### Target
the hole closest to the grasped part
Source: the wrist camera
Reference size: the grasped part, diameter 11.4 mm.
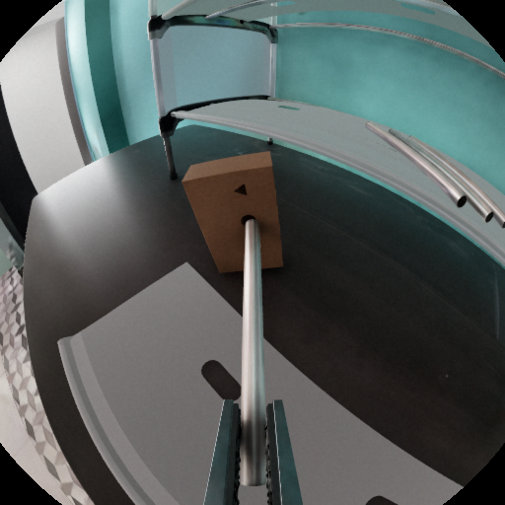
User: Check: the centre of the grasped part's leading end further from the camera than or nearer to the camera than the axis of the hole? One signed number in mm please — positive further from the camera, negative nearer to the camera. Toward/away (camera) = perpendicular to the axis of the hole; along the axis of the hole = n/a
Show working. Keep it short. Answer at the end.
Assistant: Leading end at [252, 224], hole at [248, 220]
Gap along the axis ≈ 1.2 mm
Pushed straight in, it lands at [252, 223]
Its miss has a component of 2.6 px further from the camera
Scale that way ≈ 0.94 px/mm
Offset = 2.6 / 0.94 = 2.8 mm
So: 2.8

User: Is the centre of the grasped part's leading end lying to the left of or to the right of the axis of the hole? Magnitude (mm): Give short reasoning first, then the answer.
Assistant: Leading end at [252, 224], hole at [248, 220]
Gap along the axis ≈ 1.2 mm
Pushed straight in, it lands at [252, 223]
Its miss has a component of 3.8 px to the right
Scale that way ≈ 1.21 px/mm
Offset = 3.8 / 1.21 = 3.1 mm
So: Right, 3.1 mm

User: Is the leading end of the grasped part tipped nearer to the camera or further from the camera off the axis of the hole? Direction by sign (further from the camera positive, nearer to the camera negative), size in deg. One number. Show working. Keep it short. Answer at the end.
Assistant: If it were straight, the grasped part would be seen about 39° from end-on
It's seen about 38° from end-on
Its rear end leans 39 - 38 = 1° nearer to the camera, so its leading end points further from the camera
So: 1

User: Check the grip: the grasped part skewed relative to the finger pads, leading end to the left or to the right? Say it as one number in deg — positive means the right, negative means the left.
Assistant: 0
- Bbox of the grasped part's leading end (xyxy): [245, 219, 259, 229]
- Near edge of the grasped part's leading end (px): [252, 219]
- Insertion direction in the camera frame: [0.00, -0.73, 0.69]
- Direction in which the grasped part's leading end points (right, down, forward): [0.00, -0.72, 0.70]
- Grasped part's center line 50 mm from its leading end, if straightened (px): [252, 272]
